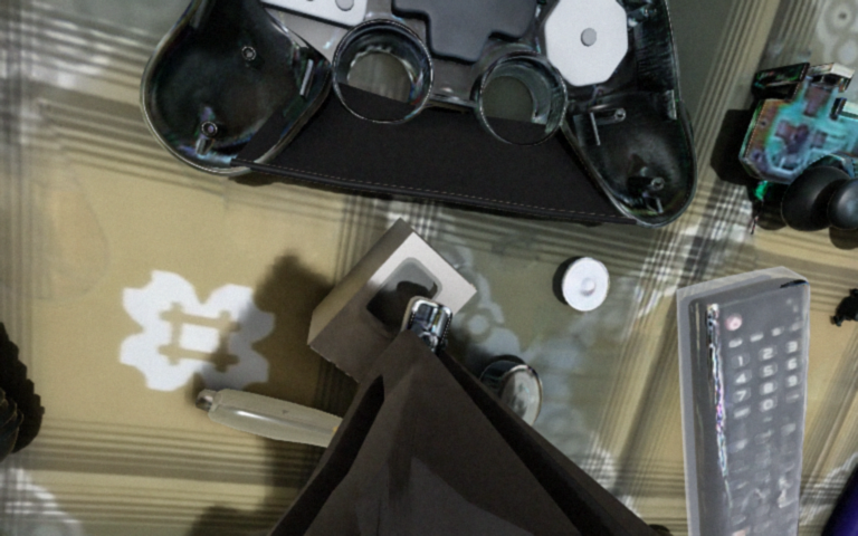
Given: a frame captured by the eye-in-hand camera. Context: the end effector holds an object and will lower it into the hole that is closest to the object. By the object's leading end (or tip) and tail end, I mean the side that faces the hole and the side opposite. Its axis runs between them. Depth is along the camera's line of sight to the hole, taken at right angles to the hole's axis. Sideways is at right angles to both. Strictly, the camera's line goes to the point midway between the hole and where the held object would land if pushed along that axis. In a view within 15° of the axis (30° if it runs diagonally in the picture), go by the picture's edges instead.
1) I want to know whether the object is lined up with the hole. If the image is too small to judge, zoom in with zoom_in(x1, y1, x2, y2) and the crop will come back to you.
zoom_in(280, 230, 460, 410)
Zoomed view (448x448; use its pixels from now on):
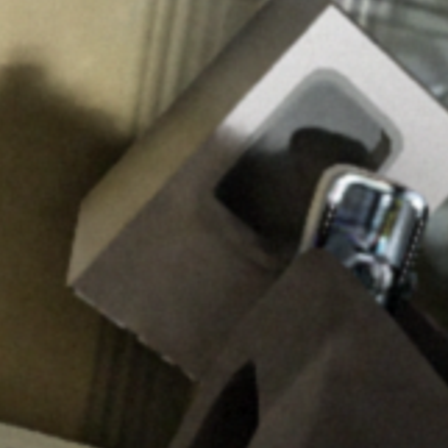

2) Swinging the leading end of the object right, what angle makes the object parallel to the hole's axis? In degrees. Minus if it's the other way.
8

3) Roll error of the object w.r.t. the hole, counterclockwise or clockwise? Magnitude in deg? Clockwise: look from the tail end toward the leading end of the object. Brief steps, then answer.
Across its leading end, its midline runs from [315, 343] to [372, 170]
Matched to the hole, that would run from [284, 328] to [402, 186]
So it's rolled about 23° counterclockwise
Answer: Counterclockwise, 23°

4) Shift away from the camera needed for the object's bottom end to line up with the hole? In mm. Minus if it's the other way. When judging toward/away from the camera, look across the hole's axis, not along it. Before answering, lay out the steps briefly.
Leading end at [343, 257], hole at [303, 173]
Gap along the axis ≈ 22.9 mm
Pushed straight in, it lands at [311, 184]
Its miss has a component of 13.5 px away from the camera
Scale that way ≈ 7.53 px/mm
Offset = 13.5 / 7.53 = 1.8 mm
Answer: -1.8

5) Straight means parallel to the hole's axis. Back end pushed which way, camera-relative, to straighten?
Away from the camera.

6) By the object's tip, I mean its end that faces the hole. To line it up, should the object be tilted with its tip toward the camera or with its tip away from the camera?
Tilt it 3° with its tip toward the camera.

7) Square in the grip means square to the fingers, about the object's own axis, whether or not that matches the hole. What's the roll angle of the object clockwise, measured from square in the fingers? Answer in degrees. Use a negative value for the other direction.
-16

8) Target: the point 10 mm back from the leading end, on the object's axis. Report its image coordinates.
[373, 286]

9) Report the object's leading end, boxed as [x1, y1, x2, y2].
[276, 162, 411, 347]

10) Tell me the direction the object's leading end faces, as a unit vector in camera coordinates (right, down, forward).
[-0.31, -0.14, 0.94]

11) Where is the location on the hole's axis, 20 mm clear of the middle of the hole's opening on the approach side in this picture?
[329, 233]

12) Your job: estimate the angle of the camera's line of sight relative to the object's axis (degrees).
24°

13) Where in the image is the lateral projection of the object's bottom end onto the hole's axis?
[333, 244]

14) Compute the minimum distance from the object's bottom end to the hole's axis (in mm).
1.8 mm
